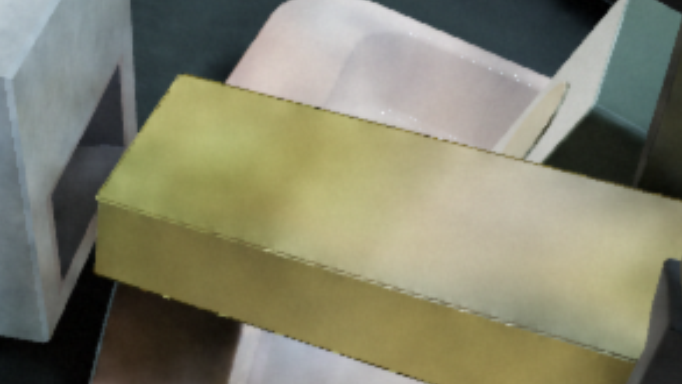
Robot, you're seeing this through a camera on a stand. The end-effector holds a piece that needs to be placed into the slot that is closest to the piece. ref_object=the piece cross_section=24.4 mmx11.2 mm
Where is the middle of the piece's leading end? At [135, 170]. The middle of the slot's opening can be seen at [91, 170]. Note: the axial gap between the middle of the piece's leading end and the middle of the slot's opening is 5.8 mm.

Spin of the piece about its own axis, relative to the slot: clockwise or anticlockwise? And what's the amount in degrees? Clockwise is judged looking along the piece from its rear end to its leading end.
0 degrees
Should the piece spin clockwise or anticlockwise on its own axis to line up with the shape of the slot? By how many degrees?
0 degrees
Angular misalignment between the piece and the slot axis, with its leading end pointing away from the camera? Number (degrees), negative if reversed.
1
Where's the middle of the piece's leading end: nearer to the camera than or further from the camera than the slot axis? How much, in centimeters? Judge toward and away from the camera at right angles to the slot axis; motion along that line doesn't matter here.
nearer, 0.22 cm
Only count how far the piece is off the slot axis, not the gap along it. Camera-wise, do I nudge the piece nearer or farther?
farther
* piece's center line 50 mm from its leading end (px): [609, 308]
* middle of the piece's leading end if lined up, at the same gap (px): [139, 175]
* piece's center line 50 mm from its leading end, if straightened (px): [633, 225]
